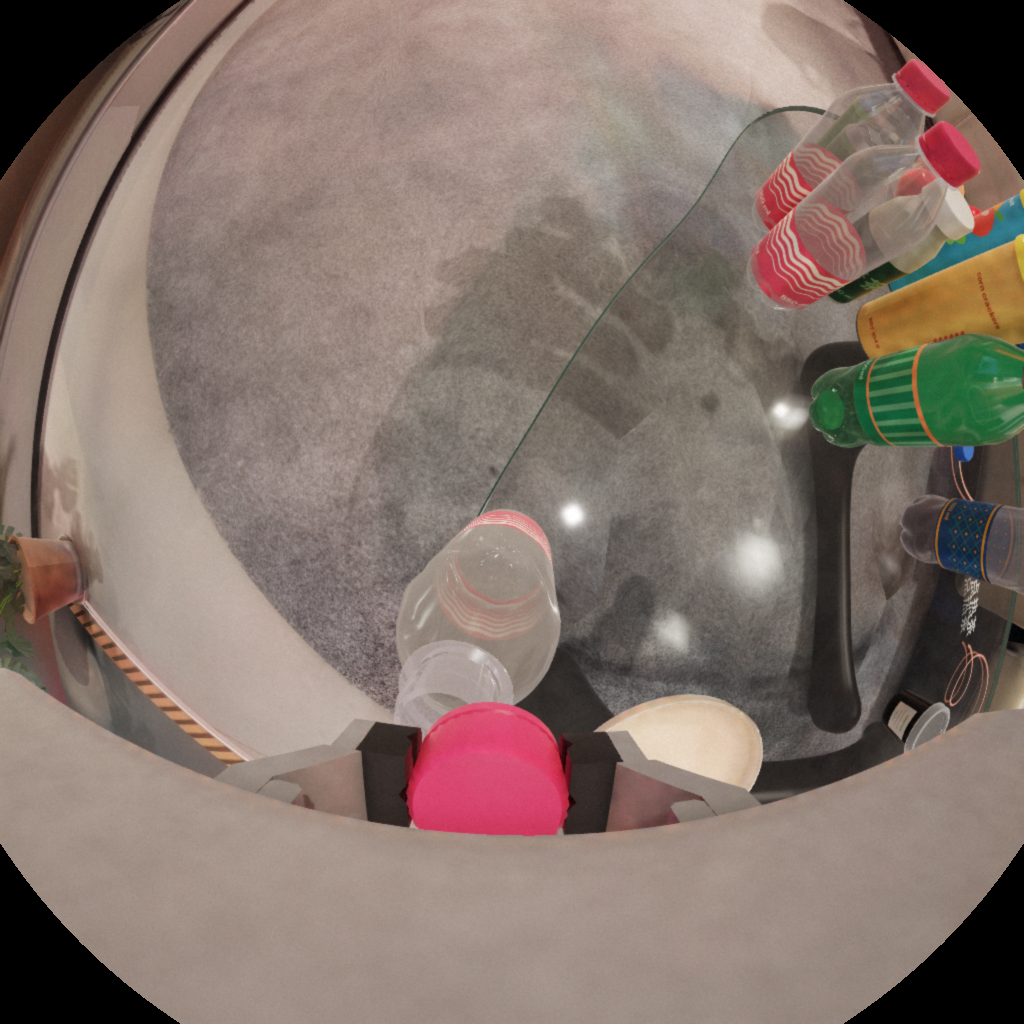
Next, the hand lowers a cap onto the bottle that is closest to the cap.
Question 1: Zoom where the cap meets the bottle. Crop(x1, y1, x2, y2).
crop(320, 640, 630, 950)
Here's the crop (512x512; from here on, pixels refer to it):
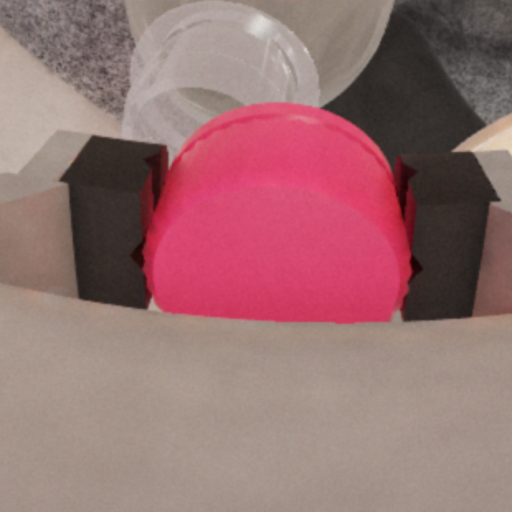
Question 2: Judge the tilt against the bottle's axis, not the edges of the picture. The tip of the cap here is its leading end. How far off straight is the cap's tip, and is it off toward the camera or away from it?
11°, away from the camera
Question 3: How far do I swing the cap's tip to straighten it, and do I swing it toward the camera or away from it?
11°, toward the camera
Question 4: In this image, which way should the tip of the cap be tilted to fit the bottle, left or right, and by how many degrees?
Right, 2 degrees
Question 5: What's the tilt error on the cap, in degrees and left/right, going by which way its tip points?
2° left
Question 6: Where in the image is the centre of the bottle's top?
(202, 146)
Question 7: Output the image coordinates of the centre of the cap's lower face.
(280, 204)
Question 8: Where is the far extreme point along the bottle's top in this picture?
(189, 205)
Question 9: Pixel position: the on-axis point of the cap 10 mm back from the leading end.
(278, 243)
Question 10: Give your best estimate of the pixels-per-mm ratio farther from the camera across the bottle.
5.0
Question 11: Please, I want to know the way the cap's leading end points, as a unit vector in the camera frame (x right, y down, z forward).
[-0.02, 0.07, 1.00]
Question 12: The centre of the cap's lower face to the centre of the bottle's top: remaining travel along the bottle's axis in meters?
0.0110 m
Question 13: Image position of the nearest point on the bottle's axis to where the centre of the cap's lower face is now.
(186, 191)
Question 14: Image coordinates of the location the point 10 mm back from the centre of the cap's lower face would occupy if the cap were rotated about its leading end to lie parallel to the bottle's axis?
(272, 253)
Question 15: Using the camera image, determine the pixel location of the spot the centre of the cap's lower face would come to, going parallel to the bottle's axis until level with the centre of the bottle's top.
(288, 157)
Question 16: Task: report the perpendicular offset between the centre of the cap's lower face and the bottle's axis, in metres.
0.0129
